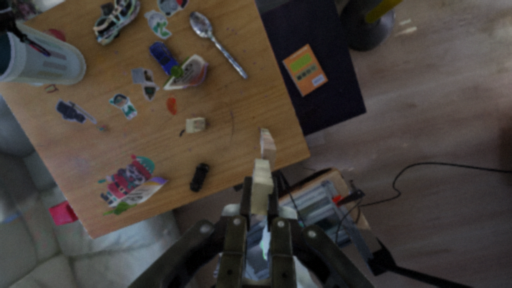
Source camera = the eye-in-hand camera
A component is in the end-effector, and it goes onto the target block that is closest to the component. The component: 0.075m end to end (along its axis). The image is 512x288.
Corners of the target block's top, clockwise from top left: (263, 148), (276, 149), (274, 171), (260, 169)
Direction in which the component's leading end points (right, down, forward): [0.02, -0.17, 0.99]
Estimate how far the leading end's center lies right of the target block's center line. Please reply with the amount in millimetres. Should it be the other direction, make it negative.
-10.5
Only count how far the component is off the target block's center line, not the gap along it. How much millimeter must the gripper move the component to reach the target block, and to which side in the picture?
10.5 mm to the right
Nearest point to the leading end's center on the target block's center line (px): (268, 160)
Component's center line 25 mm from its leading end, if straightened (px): (259, 177)
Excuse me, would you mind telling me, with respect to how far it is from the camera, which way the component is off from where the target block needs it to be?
Too far from the camera
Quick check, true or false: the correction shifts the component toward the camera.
True
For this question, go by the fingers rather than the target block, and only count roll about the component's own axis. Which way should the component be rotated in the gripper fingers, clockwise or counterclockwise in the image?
Counterclockwise
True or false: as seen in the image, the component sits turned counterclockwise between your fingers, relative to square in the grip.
False
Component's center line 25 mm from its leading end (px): (260, 177)
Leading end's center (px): (260, 169)
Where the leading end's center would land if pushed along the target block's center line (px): (260, 168)
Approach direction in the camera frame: [0.03, -0.19, 0.98]
